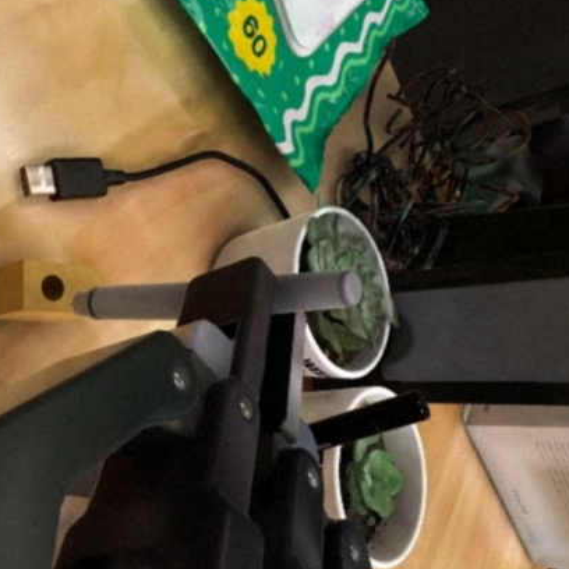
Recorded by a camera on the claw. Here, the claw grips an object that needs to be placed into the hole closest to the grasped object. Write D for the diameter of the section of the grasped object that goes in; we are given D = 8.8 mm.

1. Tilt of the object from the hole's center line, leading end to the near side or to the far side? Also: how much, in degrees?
near side, 1°

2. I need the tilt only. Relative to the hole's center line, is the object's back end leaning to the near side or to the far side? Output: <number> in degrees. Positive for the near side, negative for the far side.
-1

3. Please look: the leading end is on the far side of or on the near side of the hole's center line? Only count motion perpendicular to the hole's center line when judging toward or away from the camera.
near side

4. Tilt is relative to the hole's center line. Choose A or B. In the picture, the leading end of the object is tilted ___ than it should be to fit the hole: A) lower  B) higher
B

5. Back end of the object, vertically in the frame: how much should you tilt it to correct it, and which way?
5°, up

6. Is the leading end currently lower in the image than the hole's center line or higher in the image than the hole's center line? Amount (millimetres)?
lower, 7 mm

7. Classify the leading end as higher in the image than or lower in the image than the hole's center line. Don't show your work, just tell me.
lower

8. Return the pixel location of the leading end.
(69, 304)

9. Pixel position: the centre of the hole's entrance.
(52, 287)

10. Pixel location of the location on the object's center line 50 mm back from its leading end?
(177, 299)

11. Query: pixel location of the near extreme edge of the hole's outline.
(41, 290)

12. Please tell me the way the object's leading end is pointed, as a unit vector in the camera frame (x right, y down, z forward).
[-0.69, 0.08, 0.71]

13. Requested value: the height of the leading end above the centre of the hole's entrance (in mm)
14 mm

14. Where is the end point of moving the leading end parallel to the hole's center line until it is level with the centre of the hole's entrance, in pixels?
(46, 309)

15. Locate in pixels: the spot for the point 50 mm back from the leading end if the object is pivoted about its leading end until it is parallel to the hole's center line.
(172, 283)
